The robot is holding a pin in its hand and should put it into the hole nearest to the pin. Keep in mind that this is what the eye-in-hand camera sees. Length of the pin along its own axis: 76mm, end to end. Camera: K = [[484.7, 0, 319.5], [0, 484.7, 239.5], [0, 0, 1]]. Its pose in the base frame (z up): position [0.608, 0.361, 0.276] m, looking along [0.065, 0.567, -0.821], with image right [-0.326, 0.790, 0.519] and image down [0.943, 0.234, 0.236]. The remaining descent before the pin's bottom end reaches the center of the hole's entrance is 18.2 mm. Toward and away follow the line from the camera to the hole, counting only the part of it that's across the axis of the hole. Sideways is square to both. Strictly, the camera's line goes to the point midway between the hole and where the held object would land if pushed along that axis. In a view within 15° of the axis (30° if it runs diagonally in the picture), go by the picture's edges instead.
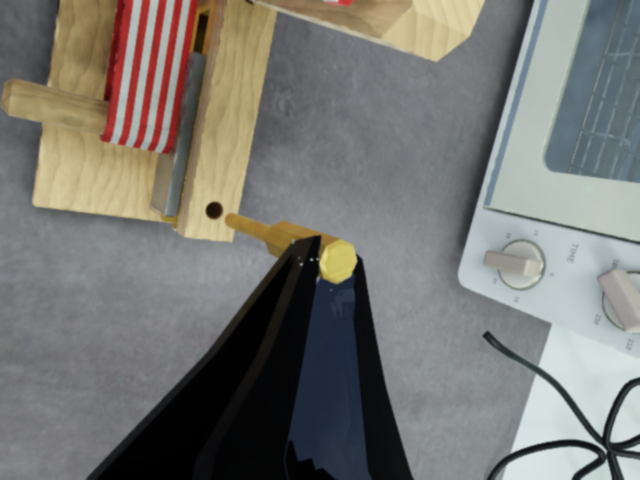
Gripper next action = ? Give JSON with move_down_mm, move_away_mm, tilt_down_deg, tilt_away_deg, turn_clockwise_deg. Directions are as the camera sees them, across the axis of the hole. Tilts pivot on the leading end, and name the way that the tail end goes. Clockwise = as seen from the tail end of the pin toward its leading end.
{"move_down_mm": -0.1, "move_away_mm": -0.2, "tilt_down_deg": 3, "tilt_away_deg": 1, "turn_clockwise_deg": 0}
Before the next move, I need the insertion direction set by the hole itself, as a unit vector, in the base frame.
[0.00, 0.00, -1.00]
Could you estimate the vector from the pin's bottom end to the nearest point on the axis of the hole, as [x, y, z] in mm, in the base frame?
[-0.2, -0.2, 0.0]
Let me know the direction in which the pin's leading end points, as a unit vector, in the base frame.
[0.06, 0.00, -1.00]
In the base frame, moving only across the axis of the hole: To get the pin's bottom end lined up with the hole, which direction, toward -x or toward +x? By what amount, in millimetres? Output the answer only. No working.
0 mm
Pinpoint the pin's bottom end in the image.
(230, 219)
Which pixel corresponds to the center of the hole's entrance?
(214, 210)
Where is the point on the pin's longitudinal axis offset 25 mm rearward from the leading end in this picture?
(257, 230)
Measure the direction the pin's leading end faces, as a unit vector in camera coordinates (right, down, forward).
[-0.54, -0.18, 0.82]
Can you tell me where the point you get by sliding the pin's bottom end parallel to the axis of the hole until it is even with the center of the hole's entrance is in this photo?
(214, 211)
